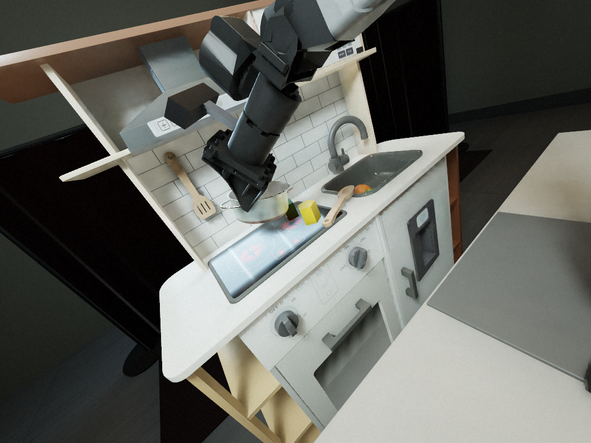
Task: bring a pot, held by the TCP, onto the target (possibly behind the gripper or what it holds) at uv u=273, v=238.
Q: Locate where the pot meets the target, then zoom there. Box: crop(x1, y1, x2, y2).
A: crop(130, 90, 400, 360)
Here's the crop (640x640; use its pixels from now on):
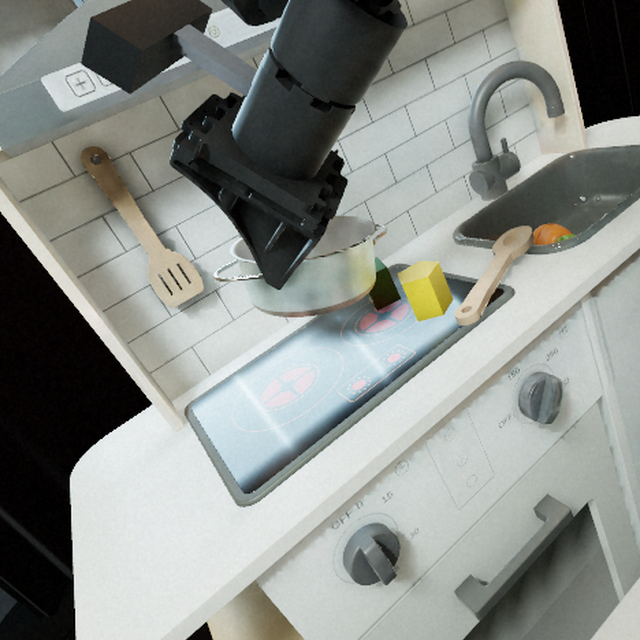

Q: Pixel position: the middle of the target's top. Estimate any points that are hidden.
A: [340, 351]

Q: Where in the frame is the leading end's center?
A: [315, 293]

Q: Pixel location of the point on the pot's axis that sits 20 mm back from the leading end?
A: [311, 272]

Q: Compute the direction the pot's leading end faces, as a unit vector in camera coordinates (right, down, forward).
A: [0.12, 0.89, 0.43]

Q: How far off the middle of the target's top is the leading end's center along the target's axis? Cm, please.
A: 5.71 cm

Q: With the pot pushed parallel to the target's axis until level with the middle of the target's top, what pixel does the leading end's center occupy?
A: [342, 343]

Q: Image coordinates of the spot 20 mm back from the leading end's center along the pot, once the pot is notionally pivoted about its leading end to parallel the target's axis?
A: [304, 273]

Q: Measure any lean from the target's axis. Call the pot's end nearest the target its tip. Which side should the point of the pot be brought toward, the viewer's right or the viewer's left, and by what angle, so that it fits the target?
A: The viewer's right, 15°

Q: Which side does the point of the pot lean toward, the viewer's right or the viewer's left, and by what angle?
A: The viewer's left, 15°

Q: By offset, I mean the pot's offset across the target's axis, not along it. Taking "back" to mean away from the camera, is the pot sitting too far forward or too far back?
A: too far back
